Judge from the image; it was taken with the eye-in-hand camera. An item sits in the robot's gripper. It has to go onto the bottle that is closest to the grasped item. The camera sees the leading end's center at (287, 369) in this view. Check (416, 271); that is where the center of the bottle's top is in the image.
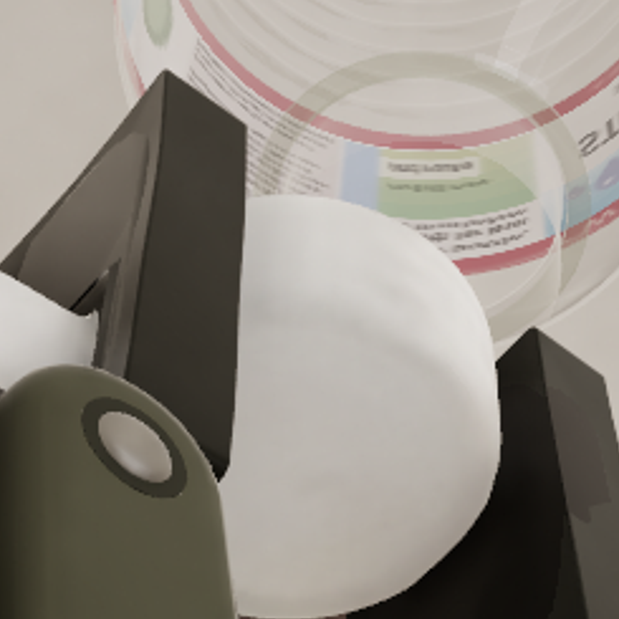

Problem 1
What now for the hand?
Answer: Swing the item's back end 5° left and 2° toward the camera, pivoting on its leading end. Move the item 8.5 mm right and 1.7 mm away from the camera. Then slide it straight on.
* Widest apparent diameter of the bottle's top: 286 px
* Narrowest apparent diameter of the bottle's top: 249 px
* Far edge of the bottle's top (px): (400, 392)
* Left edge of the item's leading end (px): (83, 356)
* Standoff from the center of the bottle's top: 19.4 mm
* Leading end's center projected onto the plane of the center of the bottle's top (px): (309, 239)
